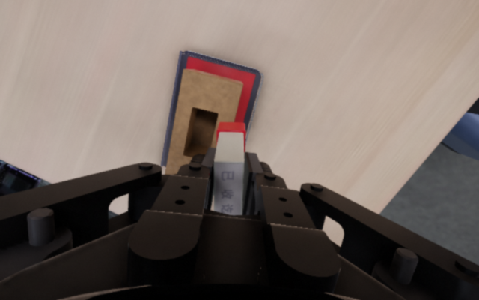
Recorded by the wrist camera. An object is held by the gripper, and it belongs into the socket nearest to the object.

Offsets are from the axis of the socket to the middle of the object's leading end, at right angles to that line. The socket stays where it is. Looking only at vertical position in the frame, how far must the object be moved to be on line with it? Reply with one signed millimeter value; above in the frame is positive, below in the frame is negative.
+1.4 mm
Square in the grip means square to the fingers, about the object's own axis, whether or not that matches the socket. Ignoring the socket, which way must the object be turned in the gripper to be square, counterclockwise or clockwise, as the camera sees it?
It must be turned clockwise in the gripper.
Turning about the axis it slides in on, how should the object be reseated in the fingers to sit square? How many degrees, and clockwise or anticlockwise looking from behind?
6 degrees clockwise
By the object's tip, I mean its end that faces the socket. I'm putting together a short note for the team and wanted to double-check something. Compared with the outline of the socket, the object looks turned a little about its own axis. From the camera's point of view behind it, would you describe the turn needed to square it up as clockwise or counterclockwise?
Clockwise
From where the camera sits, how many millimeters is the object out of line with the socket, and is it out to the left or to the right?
26.3 mm, to the right
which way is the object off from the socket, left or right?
right
